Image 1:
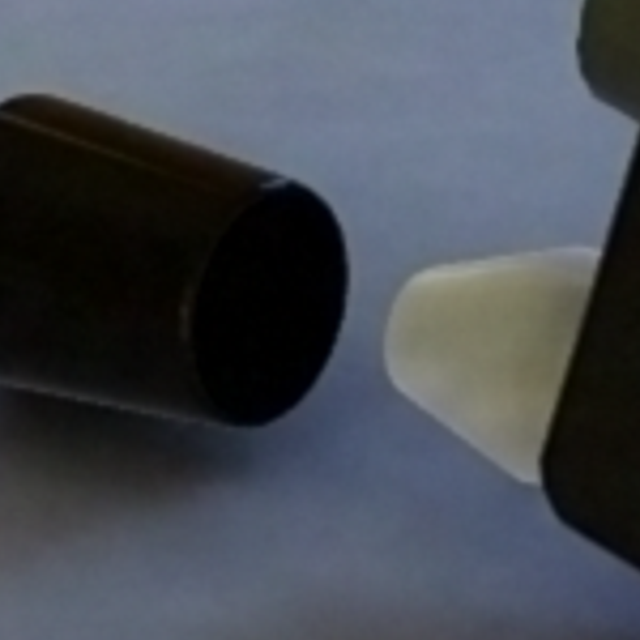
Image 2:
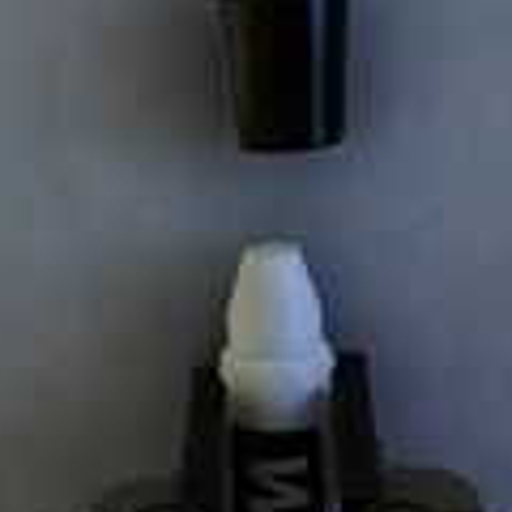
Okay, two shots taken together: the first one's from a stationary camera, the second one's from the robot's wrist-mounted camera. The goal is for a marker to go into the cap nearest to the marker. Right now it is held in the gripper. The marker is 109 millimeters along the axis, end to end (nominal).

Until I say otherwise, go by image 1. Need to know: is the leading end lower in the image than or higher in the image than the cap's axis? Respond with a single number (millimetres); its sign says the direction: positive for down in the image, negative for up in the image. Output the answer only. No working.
-1.1
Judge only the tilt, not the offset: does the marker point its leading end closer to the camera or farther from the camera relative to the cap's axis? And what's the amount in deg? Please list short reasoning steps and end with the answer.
Leading end at [426, 331]
10 mm back along its center line: [557, 364]
If it were straight, that would be at [557, 367]
The difference has a component of 1.3 px closer to the camera
At about 9.49 px/mm, that's 1.3 / 9.49 = 0.1 mm
Its rear end leans asin(0.1 / 10) = 1° that way, so its leading end points farther from the camera
Final answer: Farther, 1°
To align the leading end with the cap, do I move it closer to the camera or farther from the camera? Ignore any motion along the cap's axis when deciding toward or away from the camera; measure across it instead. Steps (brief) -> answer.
Image 1: leading end at [426, 331], cap at [268, 306]
Image 2: leading end at [270, 249], cap at [290, 143]
Let g be the gap along the axis, d the offset away from image 1's camera, and s the offset downward in image 1
s ≈ -1.1 mm
In image 1 it looks 9.7 mm out along the axis: 0.79 g + 0.61 d = 9.7
In image 2 it looks -3.8 mm across the axis (right is positive): 0.95 d - 0.32 s = -3.8
Solving: g = 15.7 mm, d = -4.4 mm
Final answer: Farther
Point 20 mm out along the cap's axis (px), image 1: [518, 375]
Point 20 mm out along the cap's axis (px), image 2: [297, 270]
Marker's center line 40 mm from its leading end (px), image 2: [282, 485]
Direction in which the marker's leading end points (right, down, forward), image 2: [-0.09, -0.95, -0.29]
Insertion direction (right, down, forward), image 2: [-0.10, -0.95, -0.31]
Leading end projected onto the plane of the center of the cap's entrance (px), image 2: [264, 148]
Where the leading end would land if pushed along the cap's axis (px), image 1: [232, 278]
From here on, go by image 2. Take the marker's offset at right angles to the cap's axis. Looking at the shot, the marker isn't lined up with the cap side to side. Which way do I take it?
Right
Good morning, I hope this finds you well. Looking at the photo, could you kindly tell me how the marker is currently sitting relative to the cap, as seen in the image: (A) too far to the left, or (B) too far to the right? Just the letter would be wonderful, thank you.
A
